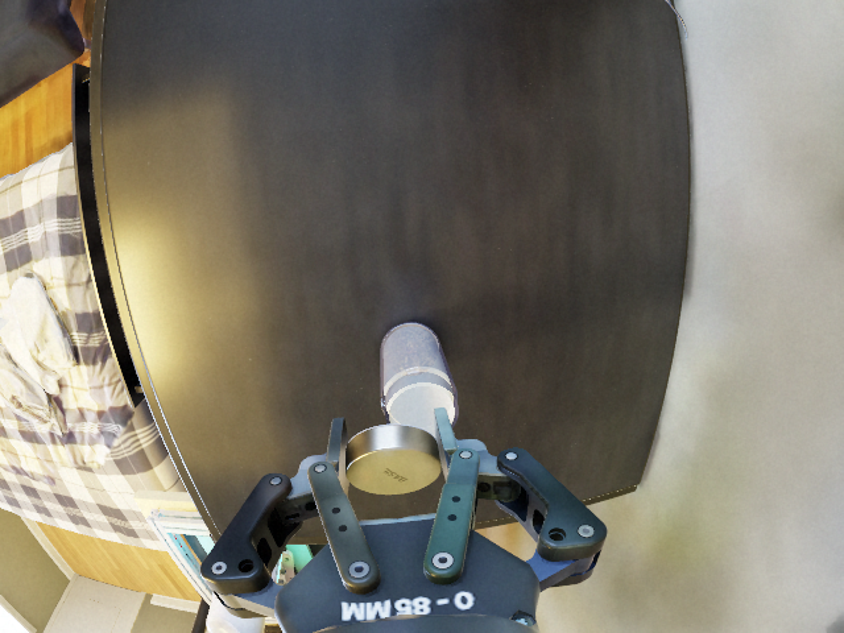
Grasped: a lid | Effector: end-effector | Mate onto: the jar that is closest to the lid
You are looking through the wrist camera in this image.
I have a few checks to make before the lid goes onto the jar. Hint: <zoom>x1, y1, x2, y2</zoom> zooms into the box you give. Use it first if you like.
<zoom>290, 340, 490, 540</zoom>
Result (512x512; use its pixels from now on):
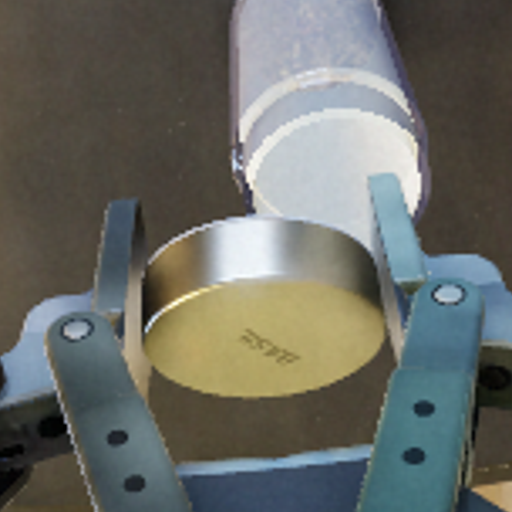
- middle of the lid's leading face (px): [259, 283]
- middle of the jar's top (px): [331, 161]
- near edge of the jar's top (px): [323, 75]
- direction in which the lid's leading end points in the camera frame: [-0.12, -0.61, 0.78]
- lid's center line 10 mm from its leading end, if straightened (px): [261, 317]
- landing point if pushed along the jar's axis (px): [254, 181]

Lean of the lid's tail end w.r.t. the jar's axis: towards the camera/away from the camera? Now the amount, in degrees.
away, 19°

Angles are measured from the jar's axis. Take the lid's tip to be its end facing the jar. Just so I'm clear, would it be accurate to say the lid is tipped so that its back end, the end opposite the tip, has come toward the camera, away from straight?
No
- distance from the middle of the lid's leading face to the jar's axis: 18 mm
